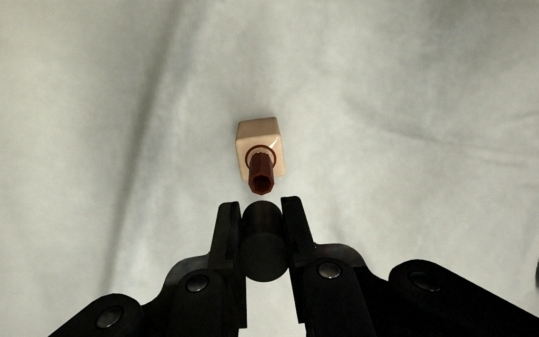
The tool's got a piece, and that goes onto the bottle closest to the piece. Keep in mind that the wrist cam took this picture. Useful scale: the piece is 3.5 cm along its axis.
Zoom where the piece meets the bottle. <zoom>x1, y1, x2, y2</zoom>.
<zoom>170, 130, 360, 320</zoom>
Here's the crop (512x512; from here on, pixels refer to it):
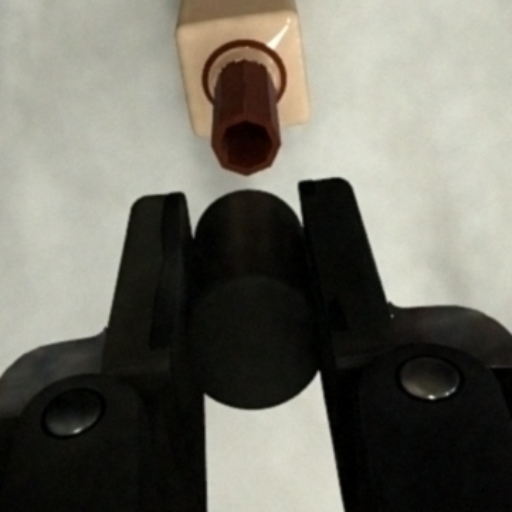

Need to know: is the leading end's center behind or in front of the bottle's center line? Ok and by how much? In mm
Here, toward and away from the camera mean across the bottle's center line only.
Behind, 2.4 mm

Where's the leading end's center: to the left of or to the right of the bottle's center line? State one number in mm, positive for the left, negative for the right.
0.0

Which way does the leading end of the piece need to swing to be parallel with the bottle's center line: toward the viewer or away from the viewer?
Toward

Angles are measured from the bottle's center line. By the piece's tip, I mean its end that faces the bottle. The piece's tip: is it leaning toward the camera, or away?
away
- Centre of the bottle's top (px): (246, 144)
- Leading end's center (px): (249, 242)
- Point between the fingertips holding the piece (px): (247, 247)
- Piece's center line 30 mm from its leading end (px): (252, 326)
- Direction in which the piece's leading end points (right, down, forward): [-0.03, -0.18, 0.98]
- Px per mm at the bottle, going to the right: 5.5
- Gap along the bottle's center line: 29.1 mm
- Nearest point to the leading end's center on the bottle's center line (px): (248, 228)
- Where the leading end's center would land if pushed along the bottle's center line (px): (246, 156)
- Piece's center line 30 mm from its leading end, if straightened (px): (252, 375)
